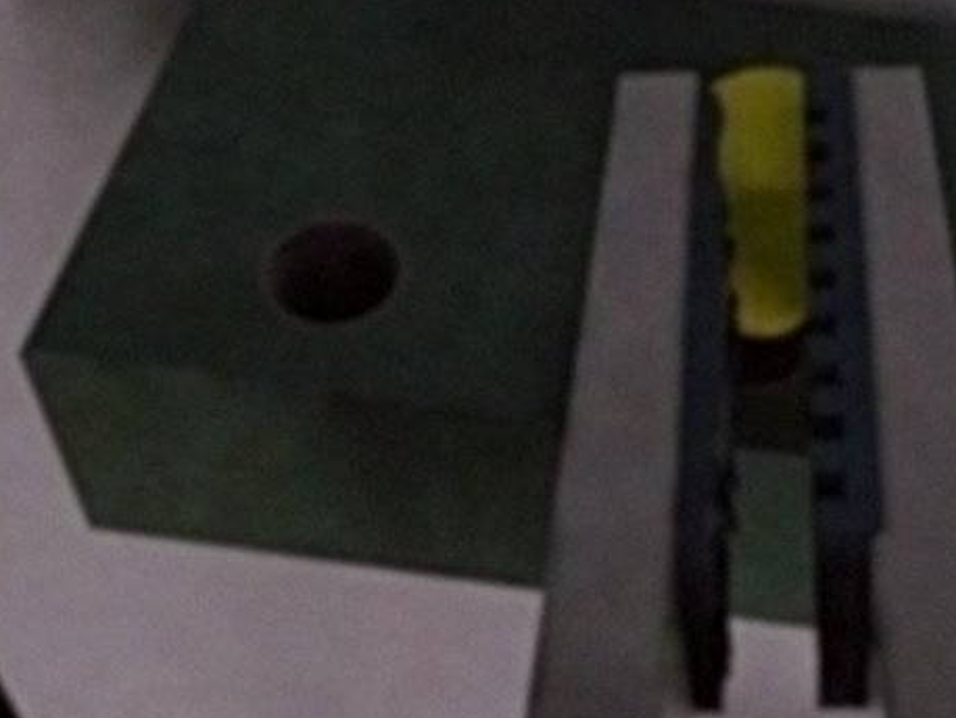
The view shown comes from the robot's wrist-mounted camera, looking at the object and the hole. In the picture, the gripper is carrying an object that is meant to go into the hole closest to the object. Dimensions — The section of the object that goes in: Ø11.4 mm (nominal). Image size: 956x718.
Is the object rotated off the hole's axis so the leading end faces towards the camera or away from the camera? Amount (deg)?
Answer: away, 4°
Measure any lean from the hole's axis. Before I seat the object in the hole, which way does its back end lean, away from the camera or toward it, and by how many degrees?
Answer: Toward the camera, by 4 degrees.
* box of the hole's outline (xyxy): [683, 277, 813, 384]
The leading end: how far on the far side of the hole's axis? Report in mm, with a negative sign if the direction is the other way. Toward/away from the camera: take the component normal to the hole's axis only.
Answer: +0.2
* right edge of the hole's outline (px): (812, 346)
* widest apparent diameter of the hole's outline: 132 px
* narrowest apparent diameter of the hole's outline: 105 px
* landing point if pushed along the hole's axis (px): (755, 329)
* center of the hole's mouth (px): (748, 329)
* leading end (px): (762, 304)
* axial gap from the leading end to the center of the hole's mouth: 3.8 mm
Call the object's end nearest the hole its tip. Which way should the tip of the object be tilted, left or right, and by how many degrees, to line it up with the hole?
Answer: Left, 7 degrees
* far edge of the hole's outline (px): (761, 279)
